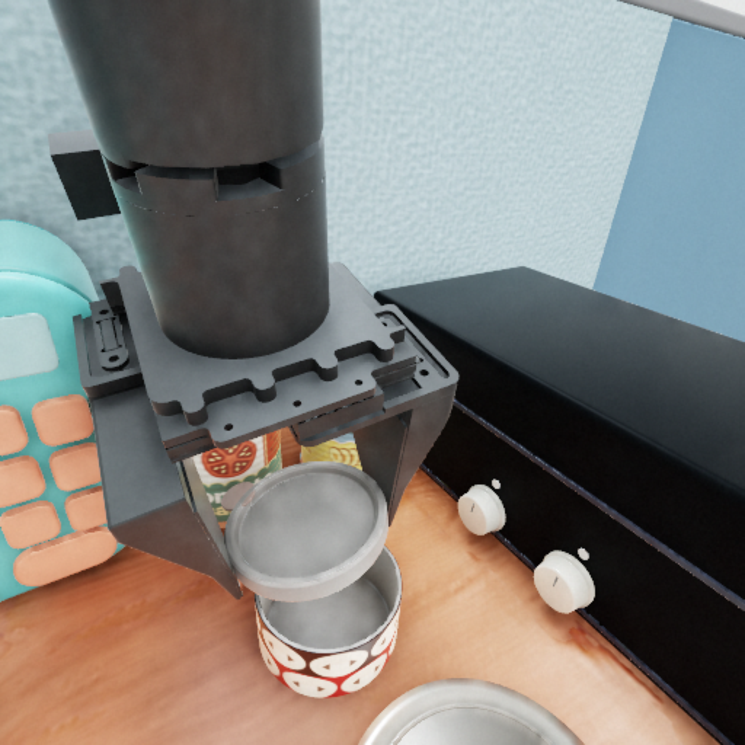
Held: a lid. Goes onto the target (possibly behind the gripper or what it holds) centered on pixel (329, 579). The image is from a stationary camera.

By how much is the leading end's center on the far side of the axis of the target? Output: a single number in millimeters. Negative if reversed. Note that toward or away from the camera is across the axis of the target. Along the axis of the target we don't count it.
9.0

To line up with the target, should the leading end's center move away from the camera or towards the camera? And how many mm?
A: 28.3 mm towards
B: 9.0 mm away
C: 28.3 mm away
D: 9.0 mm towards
D

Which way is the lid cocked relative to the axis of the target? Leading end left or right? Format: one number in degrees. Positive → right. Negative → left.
9

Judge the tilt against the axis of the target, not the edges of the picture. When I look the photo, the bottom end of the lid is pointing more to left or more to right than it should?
right
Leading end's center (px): x=309, y=529
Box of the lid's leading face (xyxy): [229, 474, 388, 602]
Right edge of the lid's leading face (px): x=388, y=517
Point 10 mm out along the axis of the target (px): x=329, y=564

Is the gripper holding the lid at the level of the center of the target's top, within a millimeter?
No
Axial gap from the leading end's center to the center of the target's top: 20.8 mm
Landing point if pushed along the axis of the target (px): x=309, y=563
